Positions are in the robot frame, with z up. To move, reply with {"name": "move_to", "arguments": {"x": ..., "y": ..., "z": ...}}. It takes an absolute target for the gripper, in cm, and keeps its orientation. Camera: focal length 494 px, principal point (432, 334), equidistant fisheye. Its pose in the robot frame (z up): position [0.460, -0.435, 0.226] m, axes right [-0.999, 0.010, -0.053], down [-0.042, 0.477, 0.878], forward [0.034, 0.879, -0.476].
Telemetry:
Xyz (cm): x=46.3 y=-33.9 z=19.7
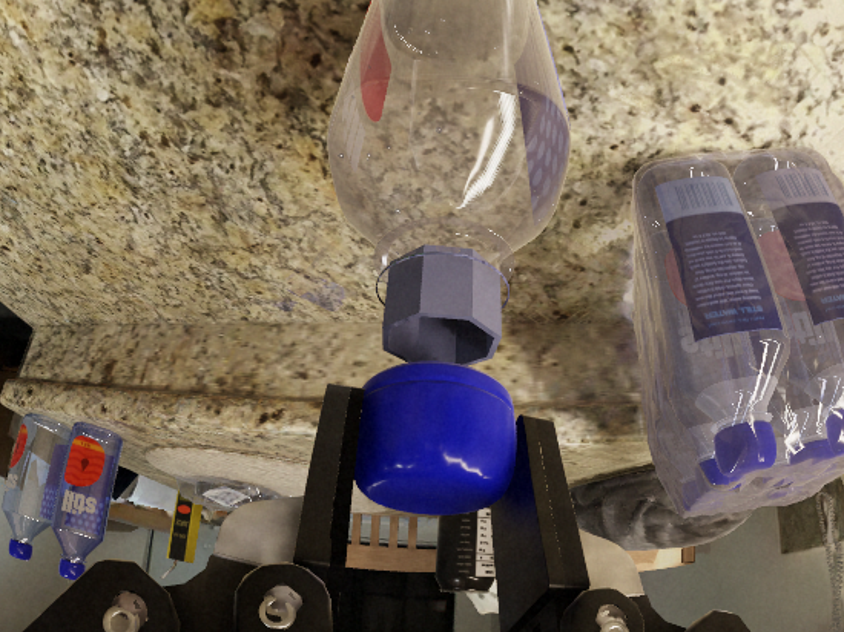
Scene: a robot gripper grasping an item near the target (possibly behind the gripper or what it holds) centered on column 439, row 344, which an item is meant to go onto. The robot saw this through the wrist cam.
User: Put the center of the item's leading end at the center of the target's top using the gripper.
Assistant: {"name": "move_to", "arguments": {"x": 46.3, "y": -33.9, "z": 18.4}}
